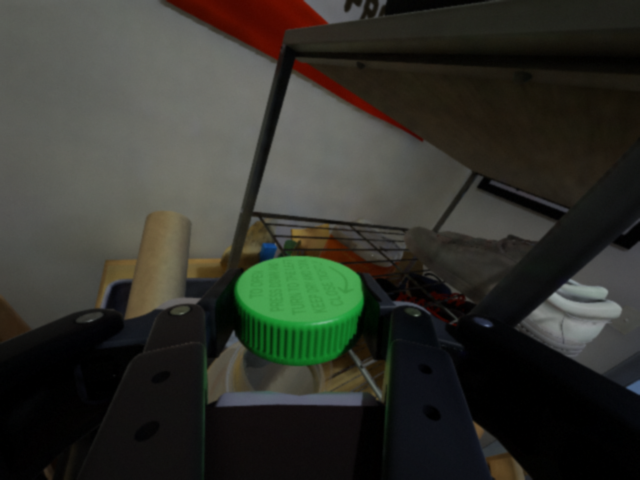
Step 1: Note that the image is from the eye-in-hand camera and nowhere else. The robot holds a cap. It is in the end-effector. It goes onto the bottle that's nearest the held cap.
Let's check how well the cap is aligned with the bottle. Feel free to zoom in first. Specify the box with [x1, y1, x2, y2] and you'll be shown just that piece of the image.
[150, 180, 450, 480]
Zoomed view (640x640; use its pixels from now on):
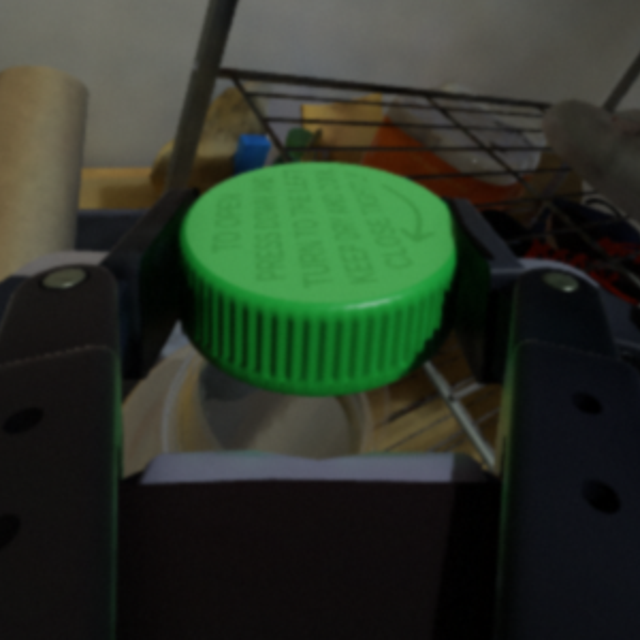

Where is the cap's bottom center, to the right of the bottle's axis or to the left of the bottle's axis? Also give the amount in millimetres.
Left, 5.0 mm

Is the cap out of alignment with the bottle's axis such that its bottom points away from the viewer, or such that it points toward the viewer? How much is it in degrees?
Toward, 3°

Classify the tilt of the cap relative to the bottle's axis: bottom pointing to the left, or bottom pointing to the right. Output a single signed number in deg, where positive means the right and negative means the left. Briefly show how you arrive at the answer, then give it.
Bottom at x=321, y=281
10 mm back along its center line: x=323, y=242
If it were straight, that would be at x=337, y=249
The difference has a component of 16.1 px to the left
At about 4.7 px/mm, that's 16.1 / 4.7 = 3.4 mm
Its upper end leans asin(3.4 / 10) = 20° that way, so its bottom points to the right
Final answer: +20

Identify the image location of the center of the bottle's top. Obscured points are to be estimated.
x=297, y=375

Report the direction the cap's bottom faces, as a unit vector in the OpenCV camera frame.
[-0.07, 0.94, 0.33]

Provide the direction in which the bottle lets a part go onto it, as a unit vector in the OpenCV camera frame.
[-0.38, 0.82, 0.43]

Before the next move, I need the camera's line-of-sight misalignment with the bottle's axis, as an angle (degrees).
37°

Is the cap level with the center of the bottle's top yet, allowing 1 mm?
No

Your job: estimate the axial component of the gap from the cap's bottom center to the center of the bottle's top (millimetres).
29.3 mm

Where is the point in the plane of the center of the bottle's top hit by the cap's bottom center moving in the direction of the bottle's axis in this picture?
x=281, y=362

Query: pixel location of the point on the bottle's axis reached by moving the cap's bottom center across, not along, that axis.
x=340, y=295
